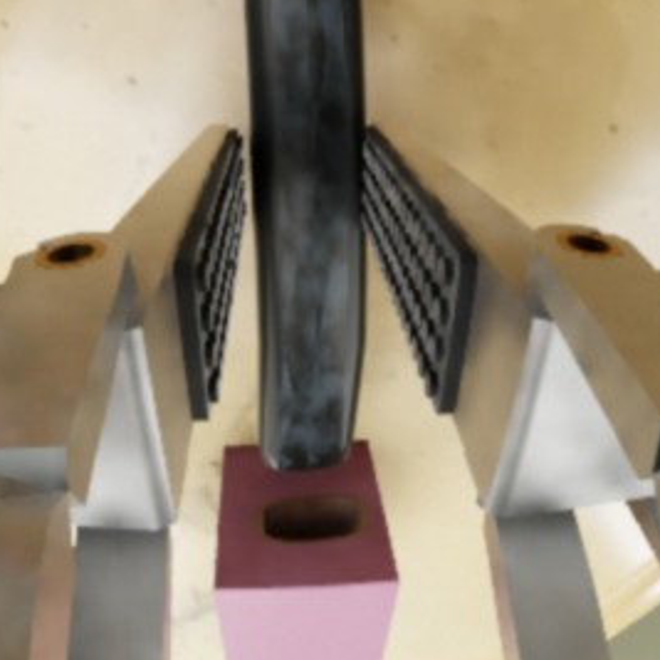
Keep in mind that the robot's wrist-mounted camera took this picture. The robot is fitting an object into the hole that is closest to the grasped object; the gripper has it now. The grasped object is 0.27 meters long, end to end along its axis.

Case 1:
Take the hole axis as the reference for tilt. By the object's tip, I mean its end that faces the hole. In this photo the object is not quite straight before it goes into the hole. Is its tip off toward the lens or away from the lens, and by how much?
Away from the lens, 1.6°

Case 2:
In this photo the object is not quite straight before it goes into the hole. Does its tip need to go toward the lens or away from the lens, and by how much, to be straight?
Toward the lens, 1.6°

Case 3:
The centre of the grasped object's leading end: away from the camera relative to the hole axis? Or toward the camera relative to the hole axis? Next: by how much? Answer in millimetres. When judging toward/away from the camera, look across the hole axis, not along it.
12.0 mm away

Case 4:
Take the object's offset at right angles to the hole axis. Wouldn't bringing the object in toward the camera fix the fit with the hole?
Yes

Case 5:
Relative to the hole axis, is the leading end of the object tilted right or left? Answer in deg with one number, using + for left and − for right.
0.3
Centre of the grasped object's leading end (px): [304, 461]
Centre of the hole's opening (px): [312, 518]
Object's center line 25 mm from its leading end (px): [305, 389]
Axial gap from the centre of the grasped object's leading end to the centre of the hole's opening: 10.3 mm
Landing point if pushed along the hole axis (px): [304, 488]
